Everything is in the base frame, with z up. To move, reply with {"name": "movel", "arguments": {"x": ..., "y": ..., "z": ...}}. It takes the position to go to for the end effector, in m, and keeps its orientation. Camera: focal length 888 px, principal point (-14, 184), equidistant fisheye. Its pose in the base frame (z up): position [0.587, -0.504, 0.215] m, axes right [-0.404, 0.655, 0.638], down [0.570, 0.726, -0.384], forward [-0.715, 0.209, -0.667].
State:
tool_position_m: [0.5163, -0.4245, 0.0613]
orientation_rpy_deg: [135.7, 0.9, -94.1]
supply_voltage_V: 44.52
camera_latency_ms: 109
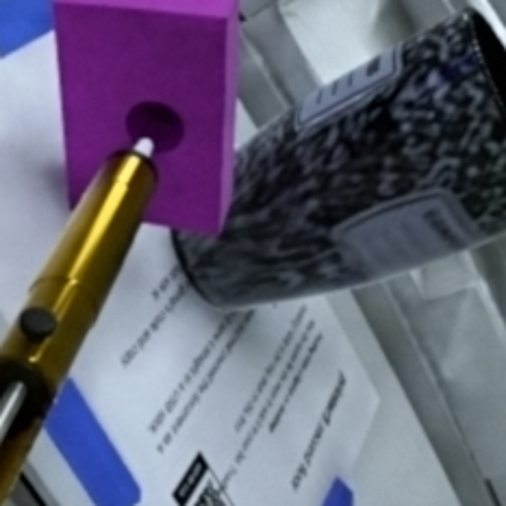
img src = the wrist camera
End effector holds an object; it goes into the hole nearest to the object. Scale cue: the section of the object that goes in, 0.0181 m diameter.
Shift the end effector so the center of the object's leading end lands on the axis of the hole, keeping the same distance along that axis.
{"name": "movel", "arguments": {"x": 0.5163, "y": -0.4245, "z": 0.0614}}
